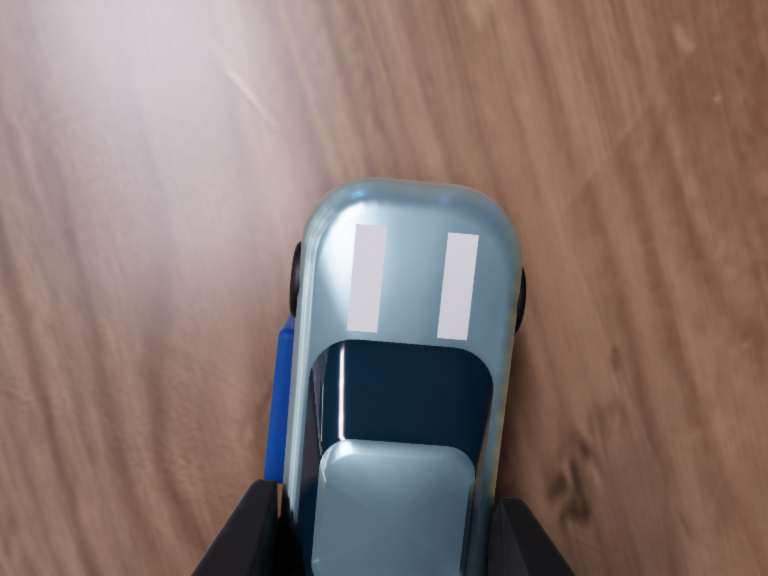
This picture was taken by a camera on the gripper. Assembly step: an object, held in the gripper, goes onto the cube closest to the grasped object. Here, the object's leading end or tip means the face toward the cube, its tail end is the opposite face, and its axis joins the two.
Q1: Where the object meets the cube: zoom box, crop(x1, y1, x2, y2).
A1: crop(120, 126, 570, 576)
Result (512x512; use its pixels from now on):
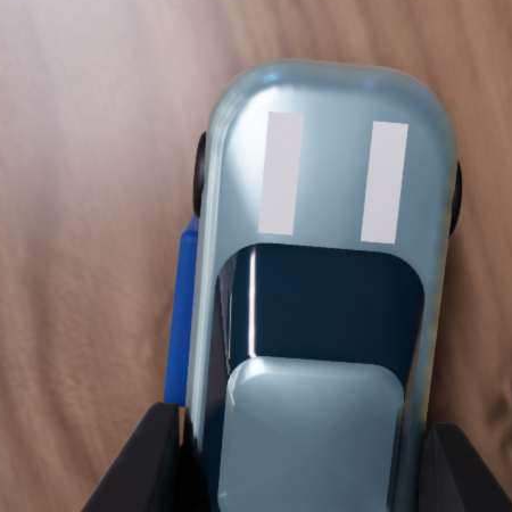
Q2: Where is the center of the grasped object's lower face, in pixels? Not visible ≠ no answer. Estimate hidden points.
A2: (307, 330)
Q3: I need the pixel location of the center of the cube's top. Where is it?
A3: (261, 329)
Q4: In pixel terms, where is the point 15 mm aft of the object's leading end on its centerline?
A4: (314, 373)
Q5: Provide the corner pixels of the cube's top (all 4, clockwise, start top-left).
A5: (177, 229), (362, 247), (341, 424), (159, 410)
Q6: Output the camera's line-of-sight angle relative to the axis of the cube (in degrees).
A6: 16°
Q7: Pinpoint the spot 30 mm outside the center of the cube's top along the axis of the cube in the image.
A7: (269, 415)
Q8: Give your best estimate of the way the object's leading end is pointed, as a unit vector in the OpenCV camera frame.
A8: [-0.04, -0.14, 0.99]
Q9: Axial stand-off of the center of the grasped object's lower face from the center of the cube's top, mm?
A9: 2 mm
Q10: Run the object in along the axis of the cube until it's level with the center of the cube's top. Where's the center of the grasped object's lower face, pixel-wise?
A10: (306, 325)
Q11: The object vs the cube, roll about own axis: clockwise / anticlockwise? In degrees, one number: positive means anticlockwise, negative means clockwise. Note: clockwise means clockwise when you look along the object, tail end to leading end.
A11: +1
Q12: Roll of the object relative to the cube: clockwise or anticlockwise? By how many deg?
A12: anticlockwise, 1°
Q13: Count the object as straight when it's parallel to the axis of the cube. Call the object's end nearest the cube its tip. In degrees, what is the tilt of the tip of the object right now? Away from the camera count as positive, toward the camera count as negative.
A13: -2°
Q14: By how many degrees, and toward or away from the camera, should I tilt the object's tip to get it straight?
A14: 2 degrees, away from the camera.
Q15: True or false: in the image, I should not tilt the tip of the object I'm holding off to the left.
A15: False
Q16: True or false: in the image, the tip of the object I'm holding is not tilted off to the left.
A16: True
